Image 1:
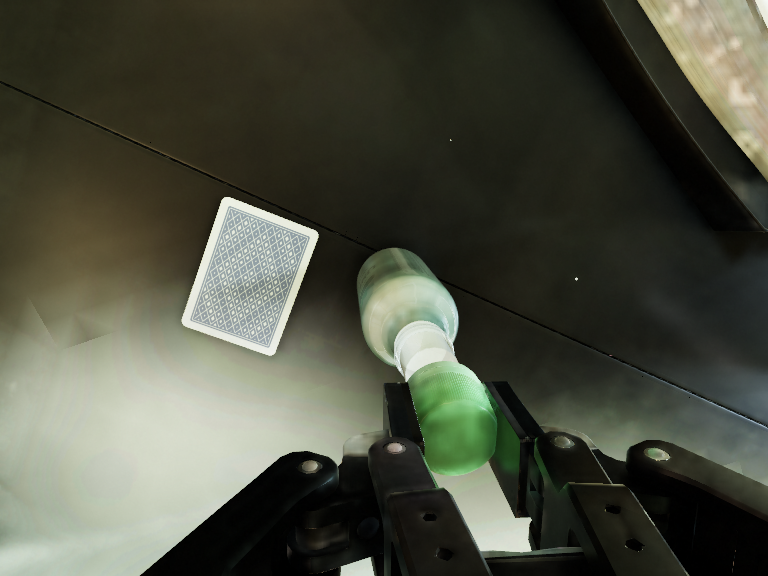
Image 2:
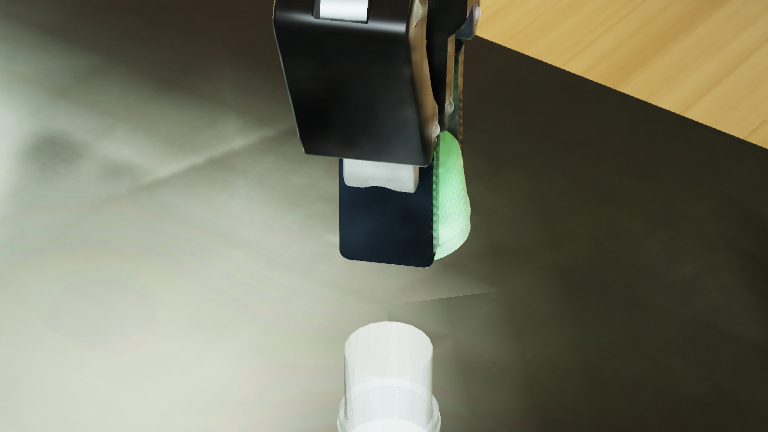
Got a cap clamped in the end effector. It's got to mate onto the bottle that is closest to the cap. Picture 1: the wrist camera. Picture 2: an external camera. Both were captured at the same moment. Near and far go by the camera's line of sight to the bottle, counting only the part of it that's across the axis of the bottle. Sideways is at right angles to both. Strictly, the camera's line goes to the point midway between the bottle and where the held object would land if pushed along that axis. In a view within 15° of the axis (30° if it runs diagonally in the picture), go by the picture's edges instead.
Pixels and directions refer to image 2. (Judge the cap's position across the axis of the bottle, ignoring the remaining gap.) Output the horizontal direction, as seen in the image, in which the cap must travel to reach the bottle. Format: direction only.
left
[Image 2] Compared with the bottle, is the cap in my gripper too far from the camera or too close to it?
It's too far from the camera.
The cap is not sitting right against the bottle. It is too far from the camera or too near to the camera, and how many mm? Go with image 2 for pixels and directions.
Too far from the camera, by 2 mm.
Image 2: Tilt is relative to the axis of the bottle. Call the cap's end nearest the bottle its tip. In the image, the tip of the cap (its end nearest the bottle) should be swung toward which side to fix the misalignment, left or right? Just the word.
left
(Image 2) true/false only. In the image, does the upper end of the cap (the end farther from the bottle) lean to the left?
true
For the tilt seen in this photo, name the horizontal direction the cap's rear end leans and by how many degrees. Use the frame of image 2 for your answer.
Left, 7.1°
